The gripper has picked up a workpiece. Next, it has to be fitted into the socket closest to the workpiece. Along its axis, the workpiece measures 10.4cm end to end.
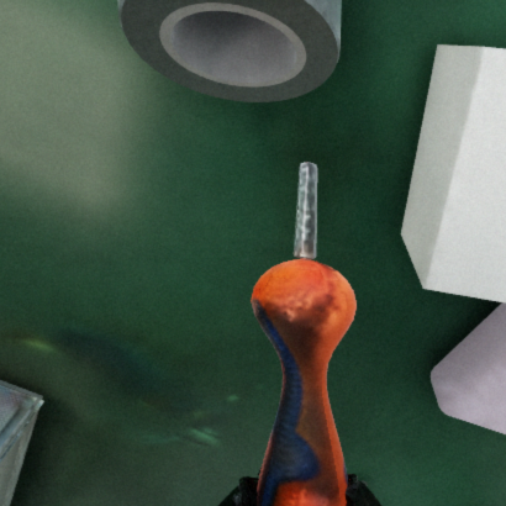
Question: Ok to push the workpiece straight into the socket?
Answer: No. Swing the workpiece's tail end 10 deg nearer to the camera, pivoting on its leading end. Shift the workpiece 12.9 mm to the left and 6.2 mm further from the camera. Then push it straight in.
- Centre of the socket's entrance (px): [235, 51]
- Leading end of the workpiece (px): [308, 163]
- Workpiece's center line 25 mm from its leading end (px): [305, 304]
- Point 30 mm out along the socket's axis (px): [236, 223]
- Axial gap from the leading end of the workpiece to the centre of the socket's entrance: 20.2 mm
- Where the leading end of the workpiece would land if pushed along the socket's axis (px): [310, 37]
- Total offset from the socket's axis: 14.3 mm
